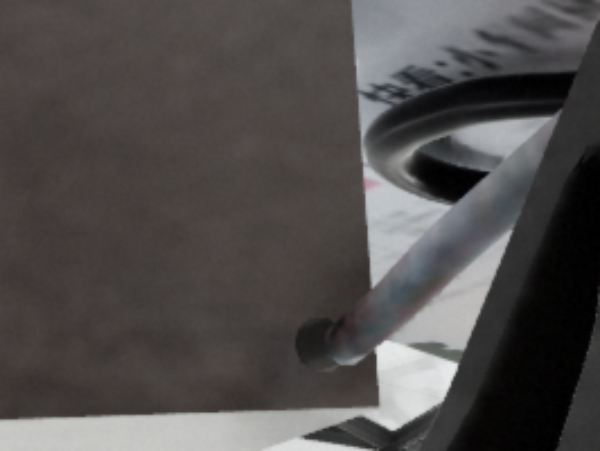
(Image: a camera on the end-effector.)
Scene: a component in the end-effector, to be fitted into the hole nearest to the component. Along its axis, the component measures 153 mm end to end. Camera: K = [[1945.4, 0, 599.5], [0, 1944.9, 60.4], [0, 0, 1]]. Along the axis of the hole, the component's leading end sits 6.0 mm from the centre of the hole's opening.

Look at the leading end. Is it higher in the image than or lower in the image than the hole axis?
Lower
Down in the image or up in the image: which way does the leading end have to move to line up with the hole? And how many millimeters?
0.9 mm up
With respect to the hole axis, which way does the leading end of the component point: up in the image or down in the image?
Down
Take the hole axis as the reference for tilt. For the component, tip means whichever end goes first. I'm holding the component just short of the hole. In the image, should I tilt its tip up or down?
Up
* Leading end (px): (345, 343)
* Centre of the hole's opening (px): (321, 344)
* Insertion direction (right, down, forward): [-0.51, 0.29, 0.81]
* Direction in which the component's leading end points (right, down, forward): [-0.44, 0.43, 0.79]
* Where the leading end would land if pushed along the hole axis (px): (321, 353)
